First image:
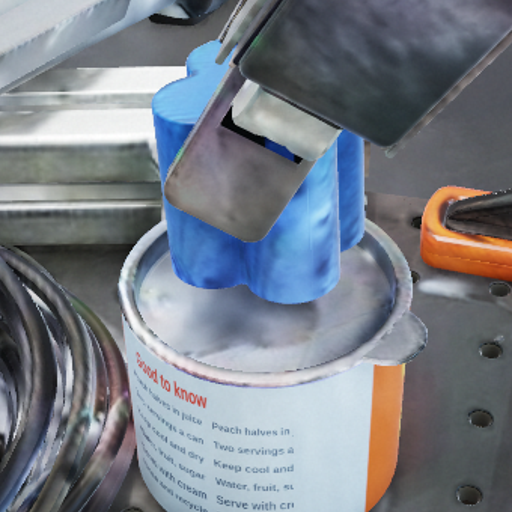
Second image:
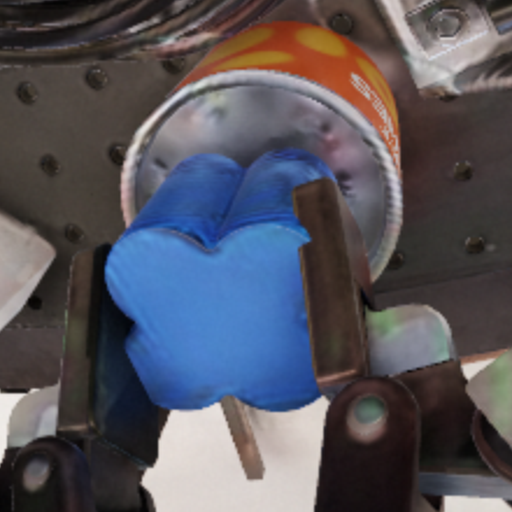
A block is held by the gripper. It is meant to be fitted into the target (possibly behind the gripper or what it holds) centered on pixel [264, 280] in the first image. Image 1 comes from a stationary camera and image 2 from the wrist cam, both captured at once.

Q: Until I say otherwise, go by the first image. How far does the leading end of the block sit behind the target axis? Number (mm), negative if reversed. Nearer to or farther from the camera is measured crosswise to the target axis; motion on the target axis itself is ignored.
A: 0.3
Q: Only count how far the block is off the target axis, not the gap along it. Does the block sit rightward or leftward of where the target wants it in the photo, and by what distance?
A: Rightward, 1.1 mm
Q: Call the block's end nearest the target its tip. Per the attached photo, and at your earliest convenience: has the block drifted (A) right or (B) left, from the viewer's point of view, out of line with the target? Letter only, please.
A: A
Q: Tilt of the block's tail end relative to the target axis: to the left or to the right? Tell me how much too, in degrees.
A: left, 4 deg
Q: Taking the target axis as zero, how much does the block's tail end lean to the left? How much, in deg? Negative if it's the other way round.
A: 4
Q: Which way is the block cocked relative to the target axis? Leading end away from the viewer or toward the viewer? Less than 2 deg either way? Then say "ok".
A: toward
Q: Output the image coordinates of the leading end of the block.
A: (269,246)
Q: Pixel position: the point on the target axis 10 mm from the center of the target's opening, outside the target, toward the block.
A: (264,245)
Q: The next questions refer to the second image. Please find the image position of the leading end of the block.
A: (253,231)
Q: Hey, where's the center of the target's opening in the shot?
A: (257,208)
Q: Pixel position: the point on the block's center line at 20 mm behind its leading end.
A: (239,273)
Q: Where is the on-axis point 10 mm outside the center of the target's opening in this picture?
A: (249,229)
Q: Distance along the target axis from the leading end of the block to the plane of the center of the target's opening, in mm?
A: 9.5 mm
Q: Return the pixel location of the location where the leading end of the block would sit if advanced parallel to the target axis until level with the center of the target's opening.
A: (260,212)
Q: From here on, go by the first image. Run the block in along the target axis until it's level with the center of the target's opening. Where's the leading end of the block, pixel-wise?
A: (269,279)
